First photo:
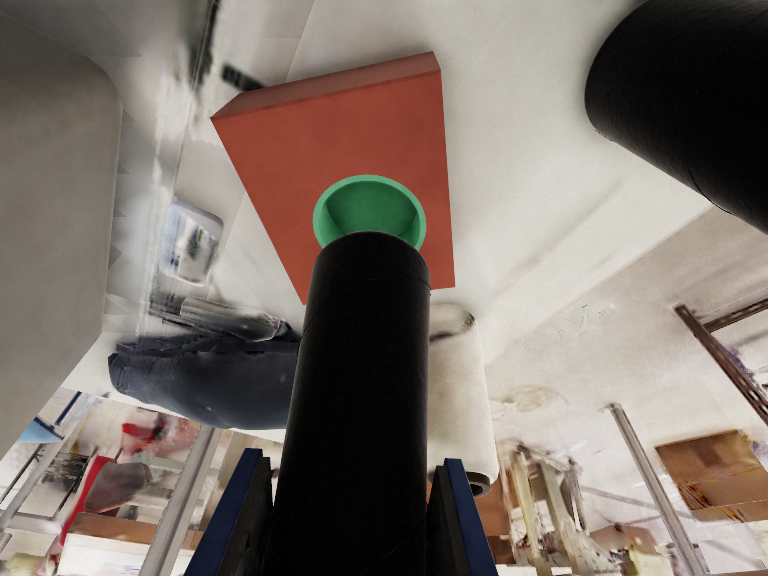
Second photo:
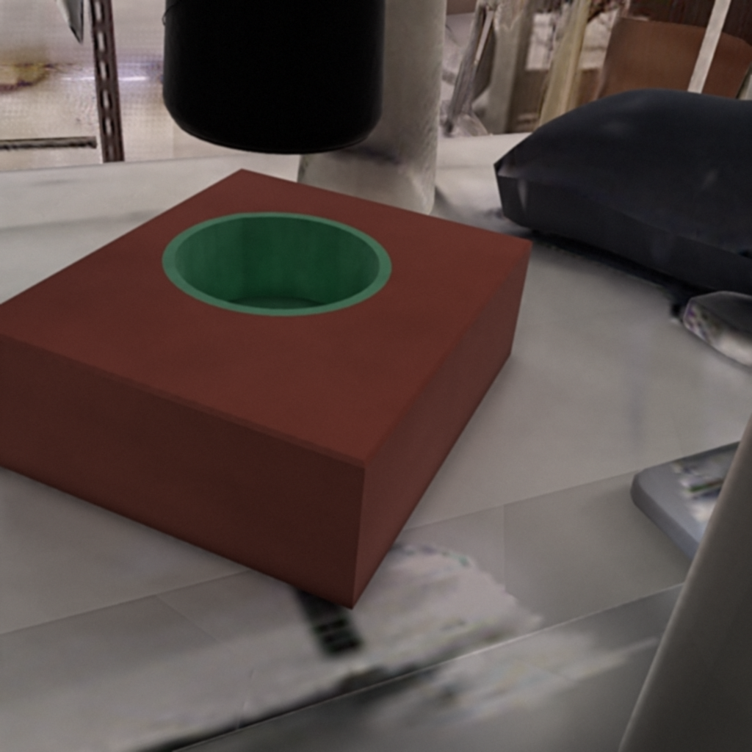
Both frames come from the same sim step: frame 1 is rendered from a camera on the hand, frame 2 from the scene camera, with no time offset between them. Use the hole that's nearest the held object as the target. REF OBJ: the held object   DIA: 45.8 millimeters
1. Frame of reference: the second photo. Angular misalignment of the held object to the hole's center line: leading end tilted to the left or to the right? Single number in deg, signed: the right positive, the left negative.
-1
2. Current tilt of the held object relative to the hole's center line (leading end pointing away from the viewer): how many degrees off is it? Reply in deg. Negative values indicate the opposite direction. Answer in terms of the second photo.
0
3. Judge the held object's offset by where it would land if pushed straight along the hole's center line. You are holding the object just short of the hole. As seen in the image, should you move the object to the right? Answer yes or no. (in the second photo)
Yes
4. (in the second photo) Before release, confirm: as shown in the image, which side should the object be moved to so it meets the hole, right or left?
Right
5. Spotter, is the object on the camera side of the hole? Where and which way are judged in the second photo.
No
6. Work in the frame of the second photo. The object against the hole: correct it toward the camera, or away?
toward the camera
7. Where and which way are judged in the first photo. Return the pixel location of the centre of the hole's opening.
(369, 228)
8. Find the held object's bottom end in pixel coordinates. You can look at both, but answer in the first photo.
(371, 273)
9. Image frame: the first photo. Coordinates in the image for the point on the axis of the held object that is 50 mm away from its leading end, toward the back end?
(361, 386)
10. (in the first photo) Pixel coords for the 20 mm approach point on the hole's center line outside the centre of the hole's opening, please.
(367, 255)
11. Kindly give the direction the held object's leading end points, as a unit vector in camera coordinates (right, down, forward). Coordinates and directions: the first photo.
[0.04, -0.69, 0.72]
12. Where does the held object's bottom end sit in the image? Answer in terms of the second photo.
(273, 121)
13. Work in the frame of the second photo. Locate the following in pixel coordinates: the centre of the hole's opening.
(278, 258)
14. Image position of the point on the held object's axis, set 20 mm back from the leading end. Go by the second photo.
(276, 22)
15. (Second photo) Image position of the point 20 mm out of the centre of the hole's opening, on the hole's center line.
(279, 175)
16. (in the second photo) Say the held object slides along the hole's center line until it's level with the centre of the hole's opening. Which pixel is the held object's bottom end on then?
(272, 253)
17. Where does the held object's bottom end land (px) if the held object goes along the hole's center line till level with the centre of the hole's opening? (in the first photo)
(375, 230)
